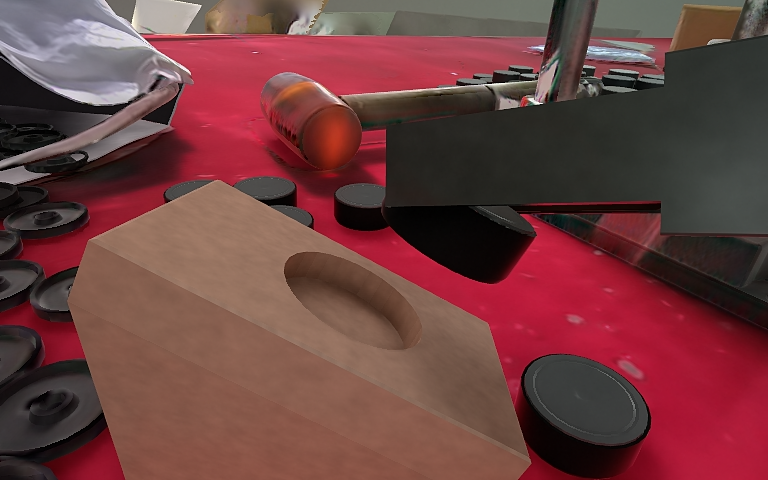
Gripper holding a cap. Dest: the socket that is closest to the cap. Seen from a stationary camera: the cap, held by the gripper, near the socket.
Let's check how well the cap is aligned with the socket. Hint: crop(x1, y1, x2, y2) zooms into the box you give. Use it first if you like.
crop(180, 80, 580, 480)
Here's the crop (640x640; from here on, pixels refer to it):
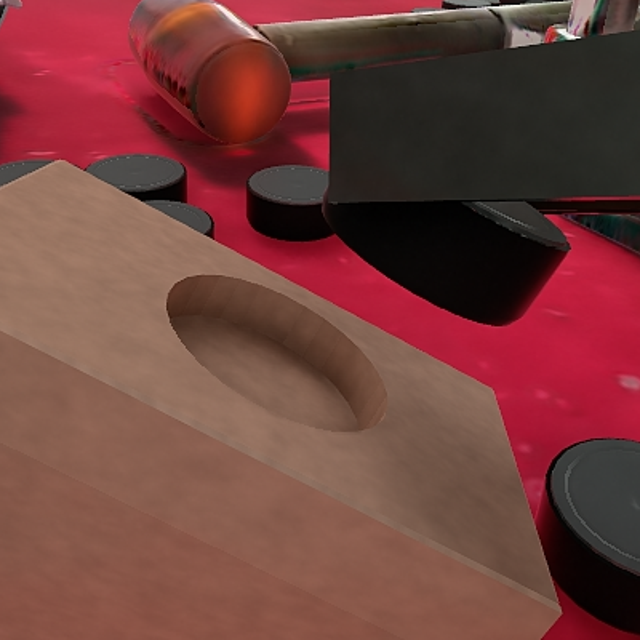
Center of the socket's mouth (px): (281, 345)
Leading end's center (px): (418, 259)
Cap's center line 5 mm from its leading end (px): (435, 231)
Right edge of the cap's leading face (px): (517, 318)
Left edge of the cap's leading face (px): (320, 201)
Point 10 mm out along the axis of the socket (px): (312, 292)
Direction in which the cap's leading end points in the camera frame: [-0.47, 0.82, 0.31]
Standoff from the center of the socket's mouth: 21 mm
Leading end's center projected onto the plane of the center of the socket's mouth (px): (351, 366)
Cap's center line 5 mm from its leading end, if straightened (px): (435, 231)
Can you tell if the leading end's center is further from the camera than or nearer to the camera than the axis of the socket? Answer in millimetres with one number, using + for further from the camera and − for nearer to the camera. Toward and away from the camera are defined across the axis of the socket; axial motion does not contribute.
7
